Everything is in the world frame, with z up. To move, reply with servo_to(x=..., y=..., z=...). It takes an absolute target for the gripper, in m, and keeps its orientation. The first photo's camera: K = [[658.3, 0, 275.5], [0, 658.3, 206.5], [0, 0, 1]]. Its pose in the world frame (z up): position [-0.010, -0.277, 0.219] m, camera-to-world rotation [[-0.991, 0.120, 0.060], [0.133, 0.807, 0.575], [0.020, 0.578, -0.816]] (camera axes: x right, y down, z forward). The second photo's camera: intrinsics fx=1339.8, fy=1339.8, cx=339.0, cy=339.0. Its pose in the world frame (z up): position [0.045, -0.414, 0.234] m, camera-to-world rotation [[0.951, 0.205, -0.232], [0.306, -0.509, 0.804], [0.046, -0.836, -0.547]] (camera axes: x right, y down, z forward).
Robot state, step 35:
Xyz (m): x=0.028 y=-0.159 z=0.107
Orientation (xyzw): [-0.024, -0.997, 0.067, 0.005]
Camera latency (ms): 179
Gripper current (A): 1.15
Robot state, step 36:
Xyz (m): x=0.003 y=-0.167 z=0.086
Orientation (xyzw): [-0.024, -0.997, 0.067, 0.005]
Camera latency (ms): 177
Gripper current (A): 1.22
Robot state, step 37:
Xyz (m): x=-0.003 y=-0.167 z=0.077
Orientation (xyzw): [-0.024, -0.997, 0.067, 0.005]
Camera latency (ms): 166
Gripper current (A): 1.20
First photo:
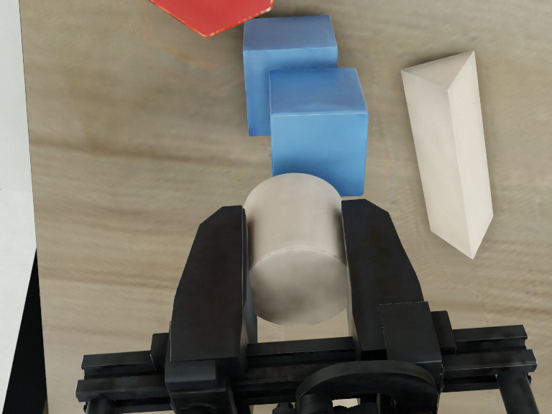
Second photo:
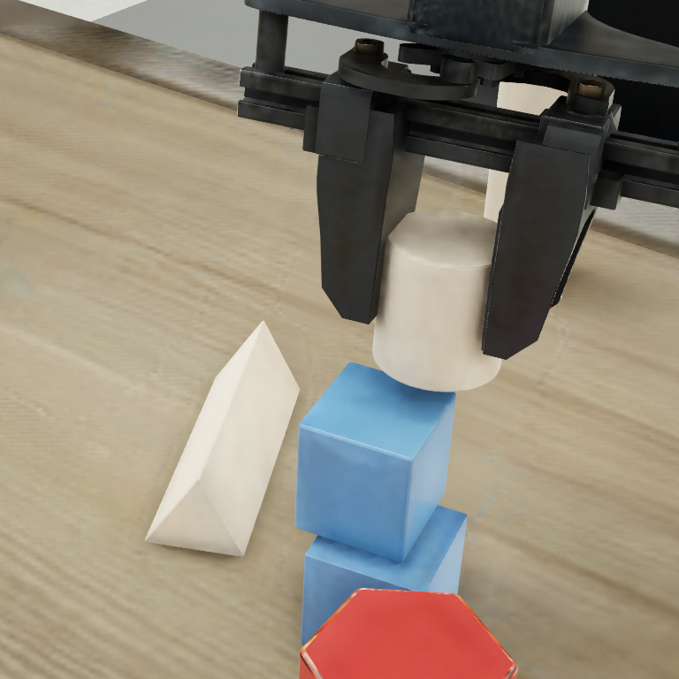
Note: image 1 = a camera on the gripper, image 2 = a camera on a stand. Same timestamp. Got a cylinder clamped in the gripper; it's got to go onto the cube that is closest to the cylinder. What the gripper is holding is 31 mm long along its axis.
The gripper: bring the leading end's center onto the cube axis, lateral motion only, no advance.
servo_to(x=-0.012, y=-0.180, z=0.077)

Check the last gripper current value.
1.20 A
